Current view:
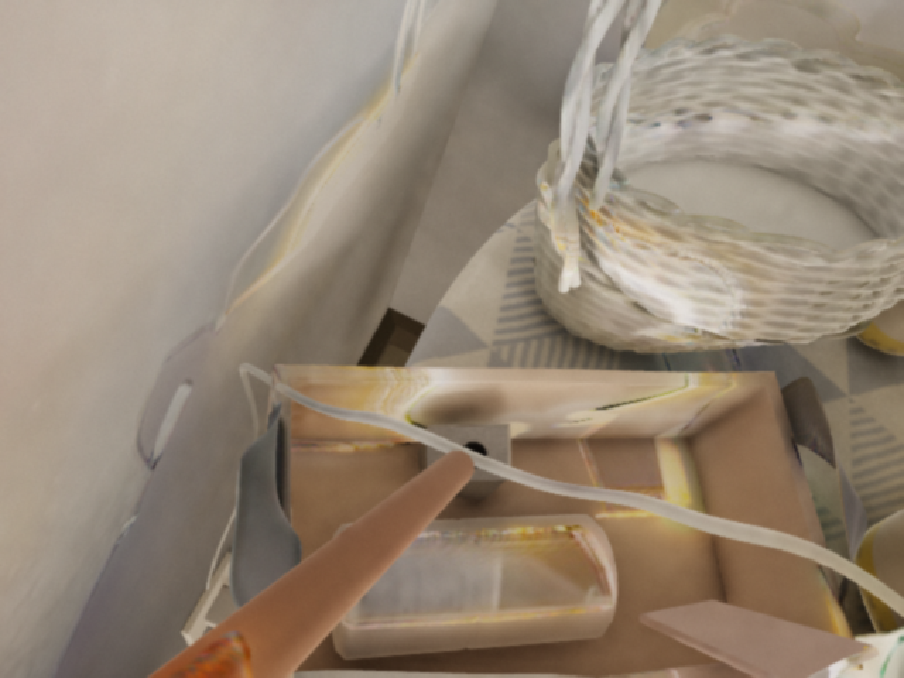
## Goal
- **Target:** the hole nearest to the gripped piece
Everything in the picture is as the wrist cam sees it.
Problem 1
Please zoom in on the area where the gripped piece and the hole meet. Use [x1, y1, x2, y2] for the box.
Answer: [420, 390, 570, 540]
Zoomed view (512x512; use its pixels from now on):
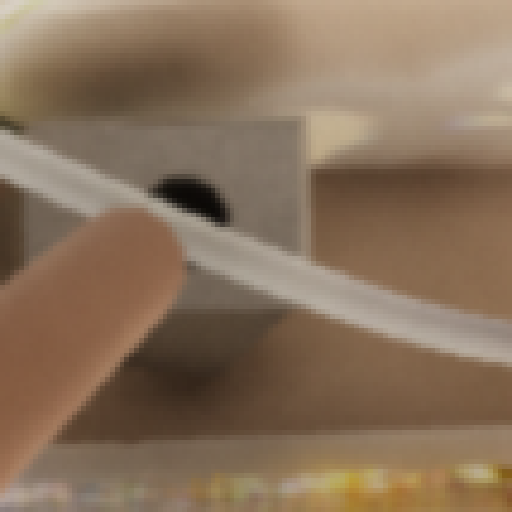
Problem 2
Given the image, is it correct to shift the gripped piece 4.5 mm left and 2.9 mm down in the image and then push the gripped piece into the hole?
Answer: No. Swing the gripped piece's tail end 3.5° right and 4.4° up in the image, pivoting on its leading end. Then make that move, and push it straight in.
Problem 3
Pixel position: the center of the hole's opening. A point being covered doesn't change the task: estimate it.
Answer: (182, 223)
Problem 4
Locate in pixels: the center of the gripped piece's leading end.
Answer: (127, 265)
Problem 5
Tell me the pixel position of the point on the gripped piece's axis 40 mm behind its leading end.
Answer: (17, 365)
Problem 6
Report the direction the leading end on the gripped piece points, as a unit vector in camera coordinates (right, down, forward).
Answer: [0.18, 0.00, 0.98]
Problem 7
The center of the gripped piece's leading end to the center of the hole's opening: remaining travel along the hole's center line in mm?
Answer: Hard to tell from nearly end-on: roughly 67 to 98 mm. A look from the side would settle it.
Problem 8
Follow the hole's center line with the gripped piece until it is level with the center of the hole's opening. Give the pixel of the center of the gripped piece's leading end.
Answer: (221, 197)
